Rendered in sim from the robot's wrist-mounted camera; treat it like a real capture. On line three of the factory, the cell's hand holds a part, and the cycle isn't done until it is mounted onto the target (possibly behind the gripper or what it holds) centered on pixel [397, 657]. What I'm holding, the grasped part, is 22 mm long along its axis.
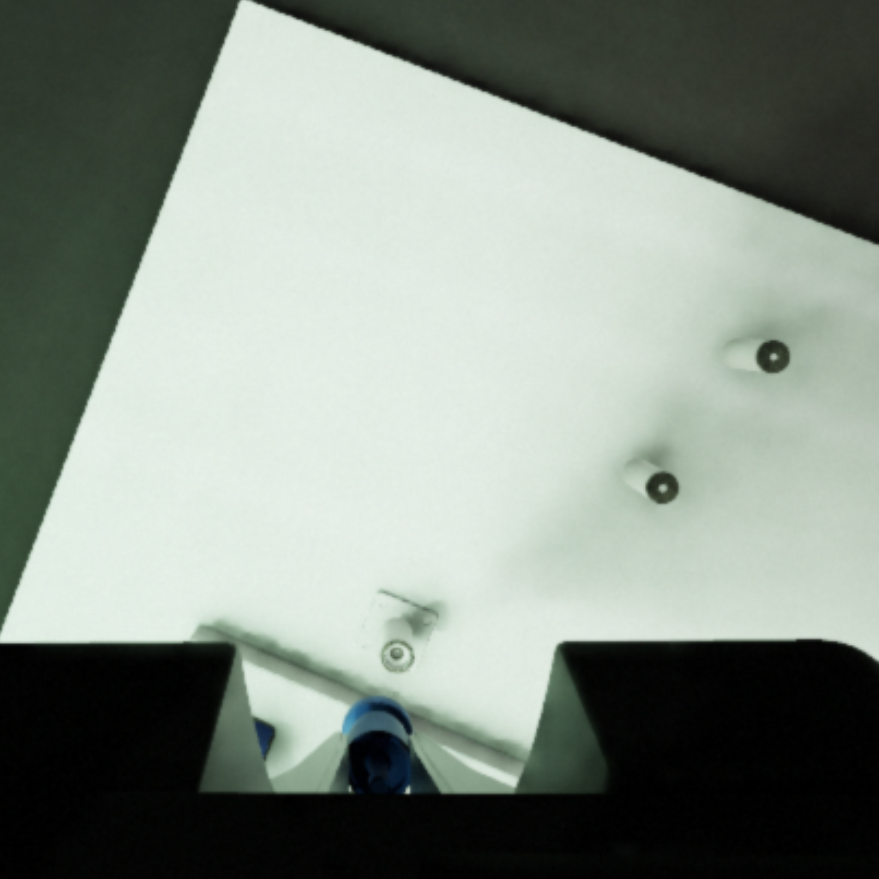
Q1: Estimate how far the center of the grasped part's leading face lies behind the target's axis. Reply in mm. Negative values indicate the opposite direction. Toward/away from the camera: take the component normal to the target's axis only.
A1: 0.4
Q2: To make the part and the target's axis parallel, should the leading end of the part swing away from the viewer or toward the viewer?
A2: toward
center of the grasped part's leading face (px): (377, 729)
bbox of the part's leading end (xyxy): [342, 694, 412, 764]
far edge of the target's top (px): (397, 674)
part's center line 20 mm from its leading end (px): (379, 781)
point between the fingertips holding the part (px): (375, 751)
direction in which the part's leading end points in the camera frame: [0.05, 0.00, 1.00]
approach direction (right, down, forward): [0.07, -0.06, 1.00]
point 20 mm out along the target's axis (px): (399, 696)
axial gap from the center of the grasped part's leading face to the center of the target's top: 33.3 mm
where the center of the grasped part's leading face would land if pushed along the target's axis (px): (378, 658)
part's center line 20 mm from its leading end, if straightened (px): (377, 788)
